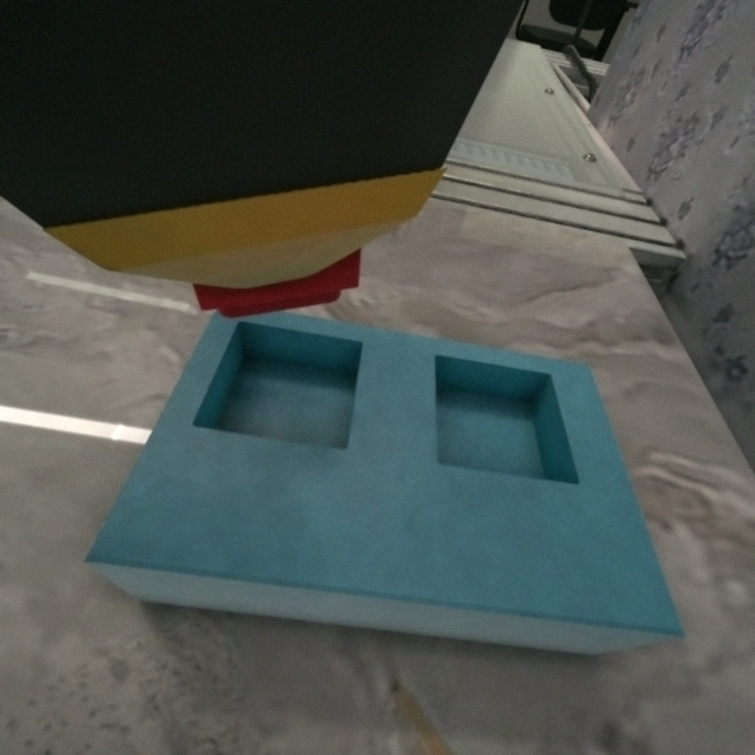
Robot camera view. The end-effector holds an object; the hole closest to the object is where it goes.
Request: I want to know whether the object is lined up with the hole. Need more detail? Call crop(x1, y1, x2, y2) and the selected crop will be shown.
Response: crop(110, 160, 430, 480)
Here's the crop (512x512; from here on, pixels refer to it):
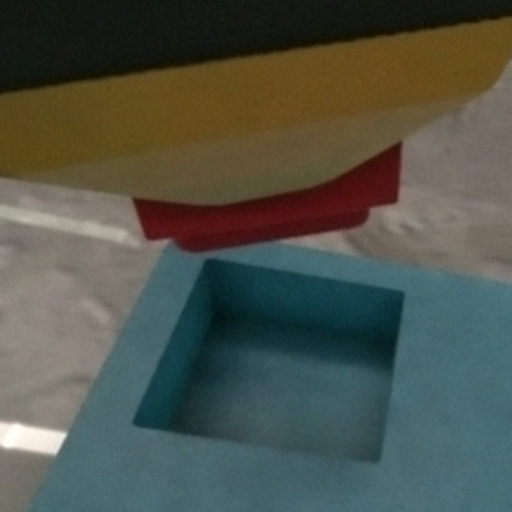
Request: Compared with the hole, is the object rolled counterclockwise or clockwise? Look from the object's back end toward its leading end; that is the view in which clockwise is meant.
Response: counterclockwise
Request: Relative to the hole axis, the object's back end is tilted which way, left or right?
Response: left
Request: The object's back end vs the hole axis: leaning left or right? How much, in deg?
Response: 4.0° left
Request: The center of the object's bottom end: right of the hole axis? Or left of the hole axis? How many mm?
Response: 2.6 mm left
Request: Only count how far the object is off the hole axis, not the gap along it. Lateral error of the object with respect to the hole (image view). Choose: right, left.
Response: Left
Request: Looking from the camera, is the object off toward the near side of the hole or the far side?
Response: Far side
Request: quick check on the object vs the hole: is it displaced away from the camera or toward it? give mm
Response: away from the camera, 13.6 mm
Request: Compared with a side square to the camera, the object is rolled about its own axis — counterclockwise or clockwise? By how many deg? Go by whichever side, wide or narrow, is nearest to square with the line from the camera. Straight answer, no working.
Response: 5.7° counterclockwise
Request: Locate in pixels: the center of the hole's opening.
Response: (284, 350)
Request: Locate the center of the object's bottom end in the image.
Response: (261, 181)
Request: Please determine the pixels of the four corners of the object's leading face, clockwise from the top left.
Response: (156, 139), (328, 120), (375, 227), (175, 259)
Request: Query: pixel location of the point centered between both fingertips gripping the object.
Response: (251, 130)
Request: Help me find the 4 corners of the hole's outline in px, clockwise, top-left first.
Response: (206, 257), (405, 291), (380, 464), (129, 426)
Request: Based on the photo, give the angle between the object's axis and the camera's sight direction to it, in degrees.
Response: 52.8
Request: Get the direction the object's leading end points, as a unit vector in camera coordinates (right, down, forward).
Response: [-0.09, 0.62, 0.78]
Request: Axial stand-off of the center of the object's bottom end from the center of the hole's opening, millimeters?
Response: 22.3 mm
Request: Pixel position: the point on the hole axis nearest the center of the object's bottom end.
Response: (283, 245)
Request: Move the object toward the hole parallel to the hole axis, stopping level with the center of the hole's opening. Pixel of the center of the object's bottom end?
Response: (266, 289)
